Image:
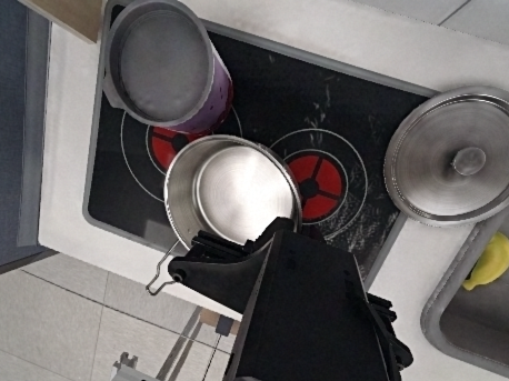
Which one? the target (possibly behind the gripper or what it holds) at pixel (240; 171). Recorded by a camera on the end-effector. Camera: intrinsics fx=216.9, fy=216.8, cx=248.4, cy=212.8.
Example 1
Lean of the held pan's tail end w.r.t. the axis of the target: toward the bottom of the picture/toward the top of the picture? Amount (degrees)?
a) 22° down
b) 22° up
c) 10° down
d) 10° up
c

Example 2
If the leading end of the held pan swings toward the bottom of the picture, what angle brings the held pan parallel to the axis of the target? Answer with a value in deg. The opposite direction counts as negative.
+10

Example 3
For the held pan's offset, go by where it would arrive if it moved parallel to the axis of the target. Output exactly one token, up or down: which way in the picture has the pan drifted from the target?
down

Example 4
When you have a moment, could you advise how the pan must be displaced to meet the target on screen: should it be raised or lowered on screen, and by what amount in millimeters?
Raised, 20.5 mm

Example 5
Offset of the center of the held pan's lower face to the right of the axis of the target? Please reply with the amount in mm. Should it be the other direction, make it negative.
+5.4

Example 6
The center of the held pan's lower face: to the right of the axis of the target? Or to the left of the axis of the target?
right

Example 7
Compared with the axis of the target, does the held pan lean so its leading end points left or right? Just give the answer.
right

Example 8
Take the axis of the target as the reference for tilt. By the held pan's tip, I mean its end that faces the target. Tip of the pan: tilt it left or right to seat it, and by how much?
Left by 13°
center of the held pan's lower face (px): (242, 200)
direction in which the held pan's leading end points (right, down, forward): [0.36, -0.38, 0.86]
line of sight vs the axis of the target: 11°
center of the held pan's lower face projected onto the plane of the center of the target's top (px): (246, 196)
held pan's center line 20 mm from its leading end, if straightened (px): (237, 204)
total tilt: 16°
